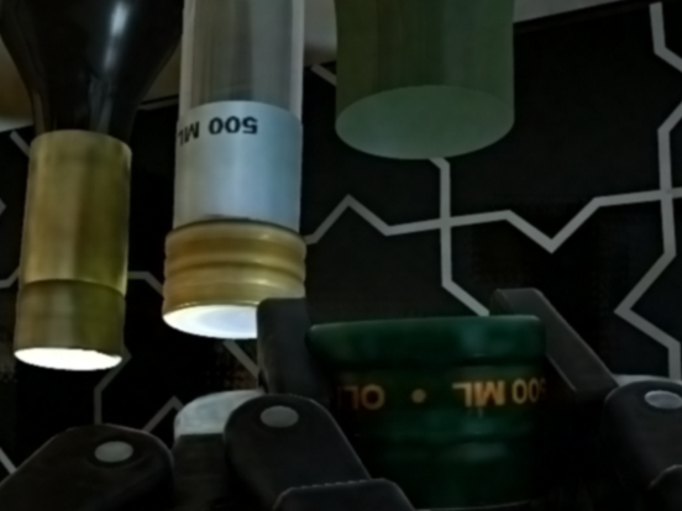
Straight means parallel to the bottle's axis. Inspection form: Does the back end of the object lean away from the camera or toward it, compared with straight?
The back end leans 13° away from the camera.
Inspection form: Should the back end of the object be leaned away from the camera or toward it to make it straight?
The back end should be leaned 13° toward the camera.
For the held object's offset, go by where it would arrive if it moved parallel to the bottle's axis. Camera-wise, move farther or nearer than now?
Farther
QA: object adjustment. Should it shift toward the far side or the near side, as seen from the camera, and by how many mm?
Far side, 8 mm
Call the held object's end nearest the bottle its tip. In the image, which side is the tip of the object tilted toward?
Left
